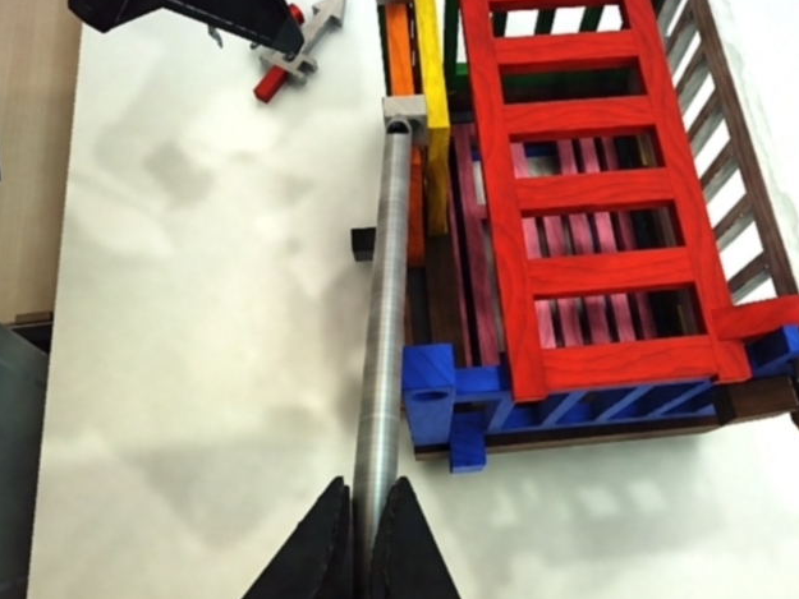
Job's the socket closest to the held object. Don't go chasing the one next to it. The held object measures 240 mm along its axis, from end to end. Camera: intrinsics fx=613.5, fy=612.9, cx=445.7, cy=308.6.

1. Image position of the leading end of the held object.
(399, 119)

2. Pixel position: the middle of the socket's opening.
(406, 129)

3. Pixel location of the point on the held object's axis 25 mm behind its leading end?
(396, 169)

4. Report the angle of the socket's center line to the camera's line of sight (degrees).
53.4

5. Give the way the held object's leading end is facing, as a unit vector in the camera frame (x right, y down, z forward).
[-0.01, -0.76, 0.65]

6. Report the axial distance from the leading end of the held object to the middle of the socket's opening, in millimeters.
5.0

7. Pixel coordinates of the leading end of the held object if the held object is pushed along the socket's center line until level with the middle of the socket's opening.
(398, 106)

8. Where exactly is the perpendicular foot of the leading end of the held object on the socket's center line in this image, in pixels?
(407, 141)

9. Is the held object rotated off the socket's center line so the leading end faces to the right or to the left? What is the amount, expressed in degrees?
4.7° right

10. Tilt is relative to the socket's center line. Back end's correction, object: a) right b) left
a

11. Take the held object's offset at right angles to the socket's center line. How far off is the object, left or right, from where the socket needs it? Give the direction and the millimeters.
2.0 mm left

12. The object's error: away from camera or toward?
Toward the camera.

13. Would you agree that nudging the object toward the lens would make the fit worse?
Yes

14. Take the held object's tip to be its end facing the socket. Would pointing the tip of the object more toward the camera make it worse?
No

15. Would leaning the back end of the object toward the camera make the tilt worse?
Yes

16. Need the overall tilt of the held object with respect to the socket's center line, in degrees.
20.7
